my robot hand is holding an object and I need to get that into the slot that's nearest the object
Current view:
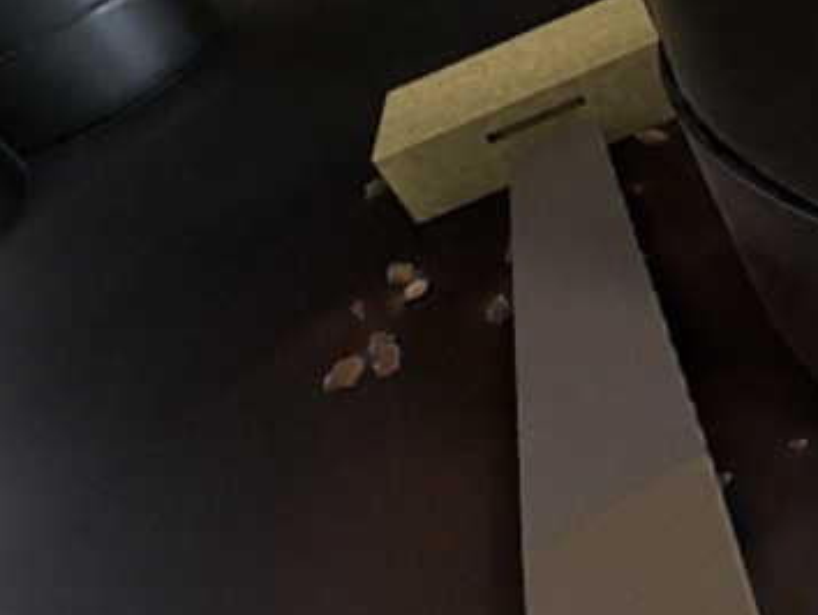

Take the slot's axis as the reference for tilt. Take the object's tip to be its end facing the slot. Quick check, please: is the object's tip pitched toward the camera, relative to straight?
No
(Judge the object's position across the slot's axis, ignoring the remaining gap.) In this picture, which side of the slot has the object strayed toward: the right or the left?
It has strayed toward the right.
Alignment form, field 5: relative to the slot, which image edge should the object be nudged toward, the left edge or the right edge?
Left edge
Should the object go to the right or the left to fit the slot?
It should go to the left.
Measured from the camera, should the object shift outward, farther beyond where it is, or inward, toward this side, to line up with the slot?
Inward
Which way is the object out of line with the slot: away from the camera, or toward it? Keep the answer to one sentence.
It is out of line away from the camera.
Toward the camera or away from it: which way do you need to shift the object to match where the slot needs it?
Toward
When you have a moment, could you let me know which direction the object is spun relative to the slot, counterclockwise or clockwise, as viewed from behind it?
Counterclockwise
